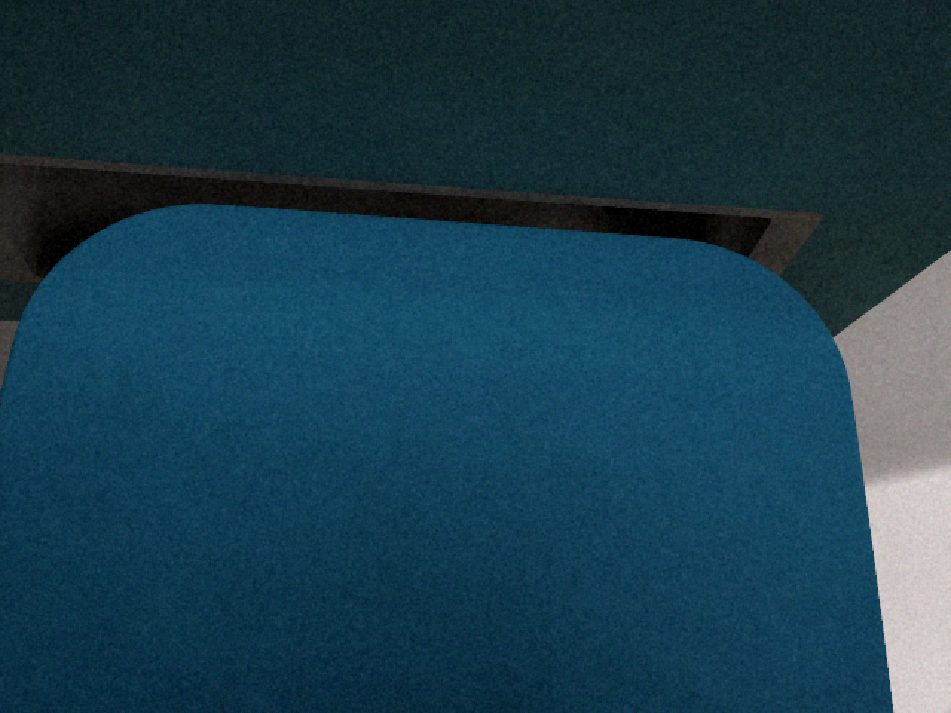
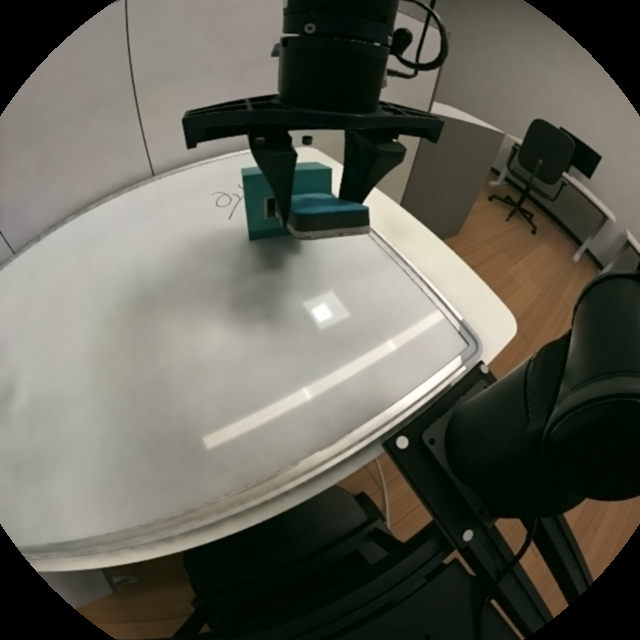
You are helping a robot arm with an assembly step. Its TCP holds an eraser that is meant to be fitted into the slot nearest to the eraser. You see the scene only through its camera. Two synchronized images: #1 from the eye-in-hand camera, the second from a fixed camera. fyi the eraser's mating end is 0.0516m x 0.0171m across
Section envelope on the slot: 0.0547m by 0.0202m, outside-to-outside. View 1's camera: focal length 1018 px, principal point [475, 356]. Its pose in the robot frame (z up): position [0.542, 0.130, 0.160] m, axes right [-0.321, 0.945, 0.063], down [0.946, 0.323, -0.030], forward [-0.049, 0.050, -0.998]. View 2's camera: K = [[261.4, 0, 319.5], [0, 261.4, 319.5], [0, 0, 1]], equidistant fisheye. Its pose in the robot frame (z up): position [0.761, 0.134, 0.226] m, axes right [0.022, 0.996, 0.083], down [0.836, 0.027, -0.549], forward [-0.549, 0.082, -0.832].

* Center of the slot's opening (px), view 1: [377, 252]
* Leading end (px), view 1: [442, 279]
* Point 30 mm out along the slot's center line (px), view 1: [345, 686]
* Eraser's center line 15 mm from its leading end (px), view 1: [432, 483]
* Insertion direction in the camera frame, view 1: [0.04, -0.95, 0.29]
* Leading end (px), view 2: [299, 203]
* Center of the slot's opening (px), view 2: [293, 205]
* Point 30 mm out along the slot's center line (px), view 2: [300, 214]
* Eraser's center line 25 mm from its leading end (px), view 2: [305, 206]
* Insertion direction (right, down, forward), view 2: [-0.30, -0.64, 0.71]
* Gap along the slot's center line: 0.0027 m
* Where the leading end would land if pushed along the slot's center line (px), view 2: [298, 202]
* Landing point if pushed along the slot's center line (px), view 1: [444, 244]
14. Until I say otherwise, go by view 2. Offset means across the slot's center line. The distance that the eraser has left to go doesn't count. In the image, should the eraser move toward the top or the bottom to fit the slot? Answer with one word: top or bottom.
bottom
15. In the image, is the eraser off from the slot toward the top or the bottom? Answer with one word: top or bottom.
top
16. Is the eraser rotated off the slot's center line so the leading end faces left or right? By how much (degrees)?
0°
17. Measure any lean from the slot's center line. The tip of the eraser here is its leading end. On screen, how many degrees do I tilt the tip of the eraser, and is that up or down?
9°, up
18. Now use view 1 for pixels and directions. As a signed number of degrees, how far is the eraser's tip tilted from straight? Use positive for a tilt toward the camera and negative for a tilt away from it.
-9°
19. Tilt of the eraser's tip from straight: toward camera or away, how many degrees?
Away, 9°
